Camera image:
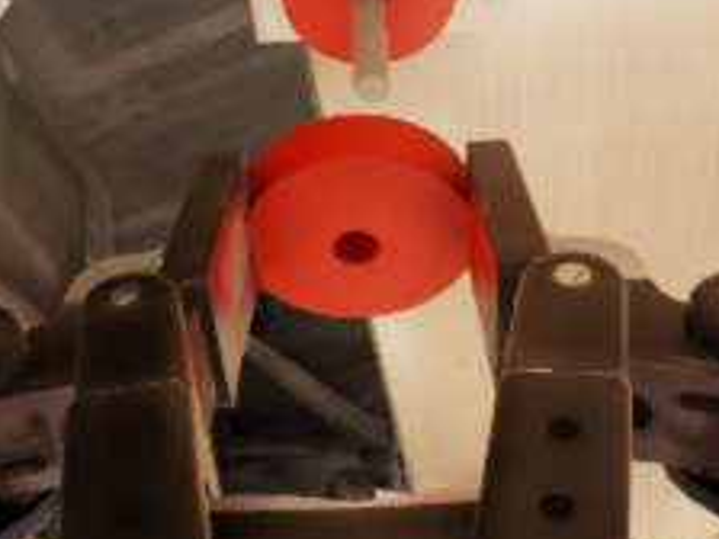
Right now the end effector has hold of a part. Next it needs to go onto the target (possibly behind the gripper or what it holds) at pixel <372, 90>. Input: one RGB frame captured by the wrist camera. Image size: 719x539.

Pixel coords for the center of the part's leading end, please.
(358, 199)

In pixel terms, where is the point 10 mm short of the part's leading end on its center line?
(359, 245)

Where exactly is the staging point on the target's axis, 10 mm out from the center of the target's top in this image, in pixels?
(375, 126)

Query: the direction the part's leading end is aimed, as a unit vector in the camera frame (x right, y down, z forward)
[-0.05, -0.69, 0.72]

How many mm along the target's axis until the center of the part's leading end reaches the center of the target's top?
29.6 mm

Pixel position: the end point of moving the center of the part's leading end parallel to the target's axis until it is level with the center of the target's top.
(353, 85)

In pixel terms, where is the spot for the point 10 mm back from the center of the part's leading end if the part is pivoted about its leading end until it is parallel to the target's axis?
(360, 245)

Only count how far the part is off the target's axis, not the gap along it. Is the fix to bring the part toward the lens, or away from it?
Away from the lens, 1.6 mm.

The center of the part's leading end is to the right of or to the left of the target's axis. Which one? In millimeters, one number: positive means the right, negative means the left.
-3.5
